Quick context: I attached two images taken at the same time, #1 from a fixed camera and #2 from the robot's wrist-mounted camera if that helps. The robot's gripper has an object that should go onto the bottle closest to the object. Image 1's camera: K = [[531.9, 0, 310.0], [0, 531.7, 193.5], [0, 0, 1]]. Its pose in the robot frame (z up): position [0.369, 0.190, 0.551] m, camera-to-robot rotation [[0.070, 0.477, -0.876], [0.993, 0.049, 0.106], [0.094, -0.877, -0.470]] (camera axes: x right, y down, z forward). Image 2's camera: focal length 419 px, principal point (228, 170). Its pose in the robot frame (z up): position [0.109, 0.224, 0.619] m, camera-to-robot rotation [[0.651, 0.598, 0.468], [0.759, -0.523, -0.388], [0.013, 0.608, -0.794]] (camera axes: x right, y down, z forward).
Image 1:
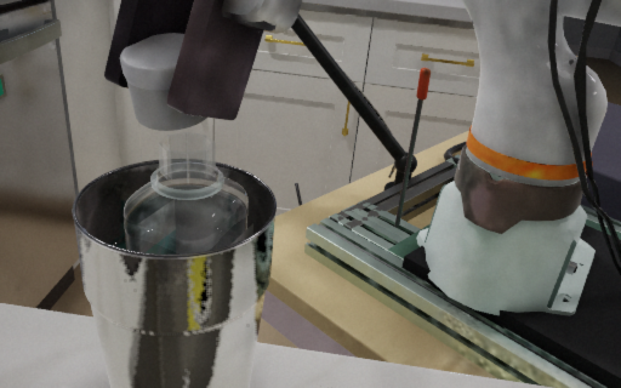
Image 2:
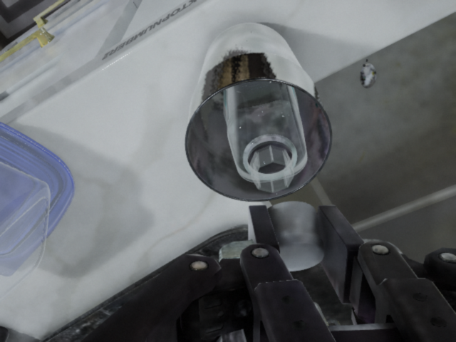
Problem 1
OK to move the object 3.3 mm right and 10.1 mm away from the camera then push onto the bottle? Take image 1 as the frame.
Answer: No. Tilt the object's rear end 9.1 degrees right and 10.5 degrees away from the camera, pivoting on its leading end. Then make that move, and guide it straight on.
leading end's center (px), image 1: (175, 109)
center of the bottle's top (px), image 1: (187, 142)
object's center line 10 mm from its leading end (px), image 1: (169, 79)
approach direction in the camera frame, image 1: [-0.09, 0.88, 0.47]
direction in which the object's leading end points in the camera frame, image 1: [0.02, 0.76, 0.65]
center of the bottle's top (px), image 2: (272, 176)
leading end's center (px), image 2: (288, 216)
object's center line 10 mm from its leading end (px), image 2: (291, 238)
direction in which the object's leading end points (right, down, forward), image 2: [-0.05, -0.78, 0.63]
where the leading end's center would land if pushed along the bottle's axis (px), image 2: (283, 193)
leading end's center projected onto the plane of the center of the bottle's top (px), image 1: (176, 155)
